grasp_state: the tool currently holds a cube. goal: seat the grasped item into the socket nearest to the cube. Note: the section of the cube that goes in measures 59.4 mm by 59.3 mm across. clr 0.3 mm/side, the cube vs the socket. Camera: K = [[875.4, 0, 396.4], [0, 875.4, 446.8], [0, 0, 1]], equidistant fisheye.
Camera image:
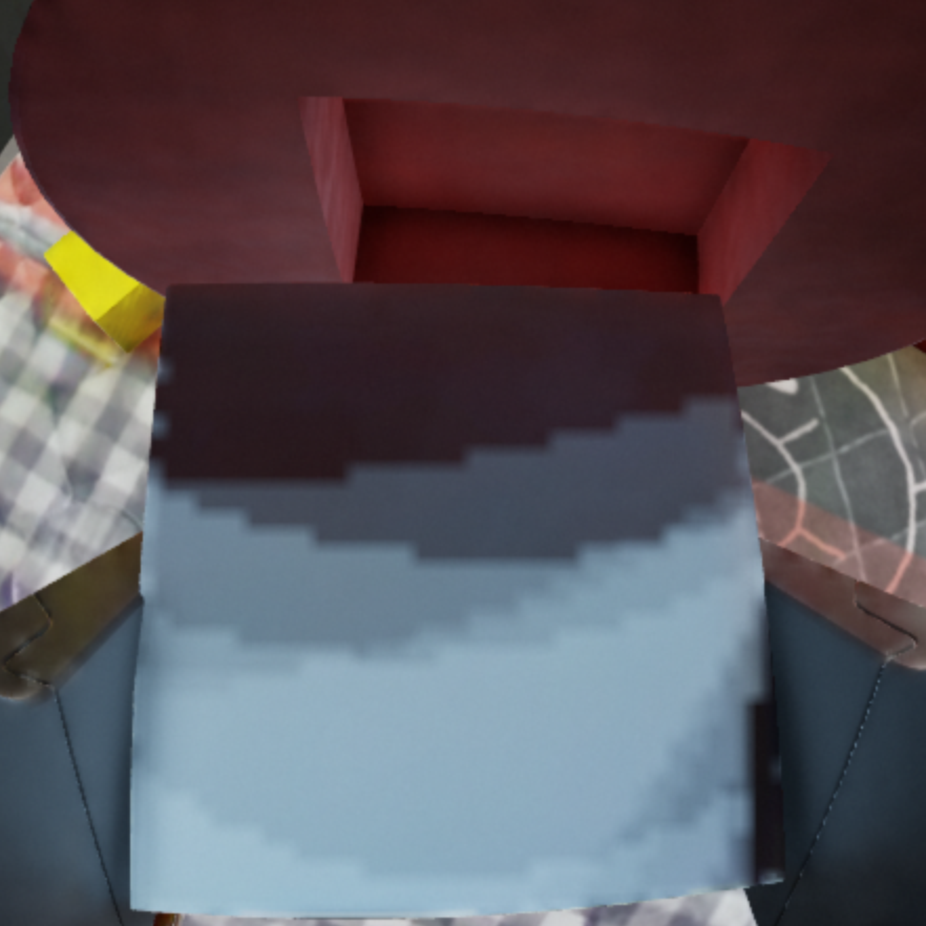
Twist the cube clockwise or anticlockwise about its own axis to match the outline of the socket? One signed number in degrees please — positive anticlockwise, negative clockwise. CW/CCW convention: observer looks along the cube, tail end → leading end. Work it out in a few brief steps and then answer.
Across its leading end, its midline runs from (206, 397) to (645, 399)
Matched to the socket, that would run from (210, 404) to (649, 391)
So it's rolled about 5° clockwise
Answer: 5
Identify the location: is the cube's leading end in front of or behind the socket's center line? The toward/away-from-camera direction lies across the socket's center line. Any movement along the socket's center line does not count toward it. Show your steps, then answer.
Leading end at (430, 397), socket at (544, 239)
Gap along the axis ≈ 22.4 mm
Pushed straight in, it lands at (444, 244)
Its miss has a component of 12.6 px away from the viewer
Scale that way ≈ 3.25 px/mm
Offset = 12.6 / 3.25 = 3.9 mm
Answer: Behind
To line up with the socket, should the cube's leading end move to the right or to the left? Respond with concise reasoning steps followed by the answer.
Leading end at (430, 397), socket at (544, 239)
Gap along the axis ≈ 22.4 mm
Pushed straight in, it lands at (444, 244)
Its miss has a component of 99.9 px to the left
Scale that way ≈ 7.25 px/mm
Offset = 99.9 / 7.25 = 13.8 mm
Answer: Right
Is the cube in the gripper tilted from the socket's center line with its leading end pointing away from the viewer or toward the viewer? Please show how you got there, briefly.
If it were straight, the cube would be seen about 74° from end-on
It's seen about 67° from end-on
Its tail end leans 74 - 67 = 7° toward the viewer, so its leading end points away from the viewer
Answer: Away
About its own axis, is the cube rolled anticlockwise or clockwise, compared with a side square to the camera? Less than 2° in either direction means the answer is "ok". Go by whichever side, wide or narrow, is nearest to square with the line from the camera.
Clockwise
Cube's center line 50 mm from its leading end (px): (439, 788)
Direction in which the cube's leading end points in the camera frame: [-0.01, -0.94, 0.34]
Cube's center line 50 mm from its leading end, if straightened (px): (391, 781)
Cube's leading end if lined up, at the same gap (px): (536, 397)
